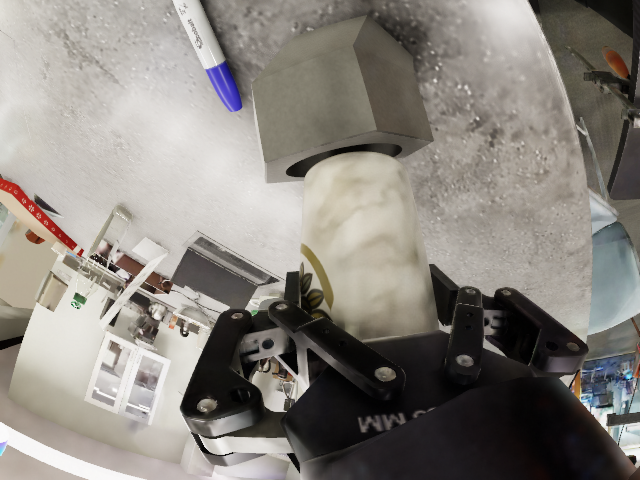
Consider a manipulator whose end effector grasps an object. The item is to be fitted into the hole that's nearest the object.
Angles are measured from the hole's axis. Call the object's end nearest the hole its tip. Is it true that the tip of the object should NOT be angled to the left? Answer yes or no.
no
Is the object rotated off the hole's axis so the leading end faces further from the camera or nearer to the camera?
Further
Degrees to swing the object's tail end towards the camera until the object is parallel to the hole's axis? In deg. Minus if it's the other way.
-19
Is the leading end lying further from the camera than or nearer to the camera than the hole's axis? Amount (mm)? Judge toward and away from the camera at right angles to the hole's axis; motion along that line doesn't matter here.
Hard to tell from this view: probably between 3.0 mm nearer and 11.0 mm further. A closer look or another angle would help.
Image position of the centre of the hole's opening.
(344, 162)
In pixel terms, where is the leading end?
(355, 176)
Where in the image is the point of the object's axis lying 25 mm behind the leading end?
(359, 213)
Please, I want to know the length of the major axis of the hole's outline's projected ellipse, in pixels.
119
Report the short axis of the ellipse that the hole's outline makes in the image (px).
25
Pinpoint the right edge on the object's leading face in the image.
(405, 171)
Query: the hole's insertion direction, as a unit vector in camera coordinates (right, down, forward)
[-0.20, -0.98, -0.04]
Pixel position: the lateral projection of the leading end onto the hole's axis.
(347, 178)
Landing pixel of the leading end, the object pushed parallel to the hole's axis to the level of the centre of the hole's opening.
(351, 160)
